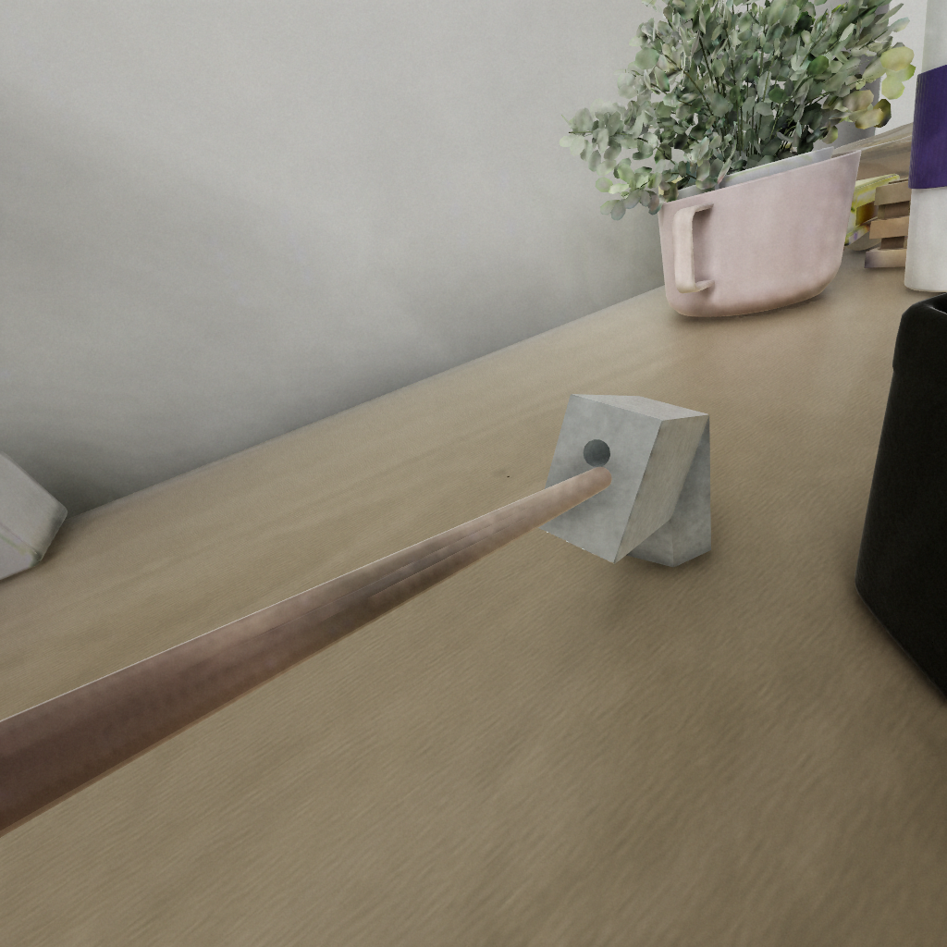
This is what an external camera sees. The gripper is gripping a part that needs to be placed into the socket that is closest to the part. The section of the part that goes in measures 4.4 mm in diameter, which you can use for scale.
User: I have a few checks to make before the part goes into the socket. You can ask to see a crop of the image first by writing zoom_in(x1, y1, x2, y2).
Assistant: zoom_in(540, 410, 720, 590)
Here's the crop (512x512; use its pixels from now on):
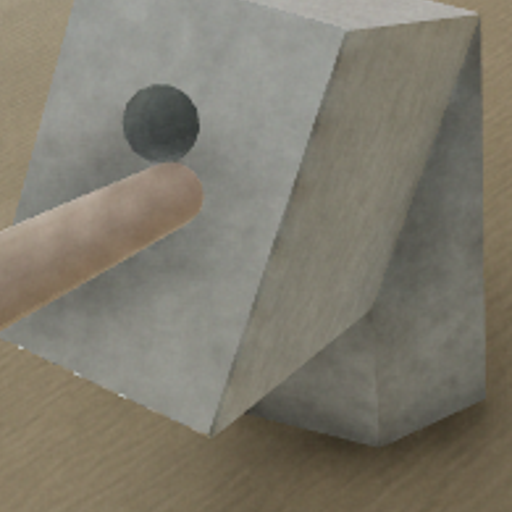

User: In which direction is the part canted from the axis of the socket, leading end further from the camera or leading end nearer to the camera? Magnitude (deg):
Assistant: nearer, 3°

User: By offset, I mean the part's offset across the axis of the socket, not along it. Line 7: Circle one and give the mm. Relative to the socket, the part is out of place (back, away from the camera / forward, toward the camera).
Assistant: Forward, toward the camera, 3.2 mm

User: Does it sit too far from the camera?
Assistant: No.
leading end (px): (177, 191)
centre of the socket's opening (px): (160, 123)
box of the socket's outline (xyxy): [122, 84, 199, 162]
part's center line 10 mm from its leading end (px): (105, 226)
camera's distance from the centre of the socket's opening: 9.3 cm
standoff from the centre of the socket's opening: 8.4 mm
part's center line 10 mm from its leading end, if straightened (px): (111, 214)
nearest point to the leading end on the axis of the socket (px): (110, 135)
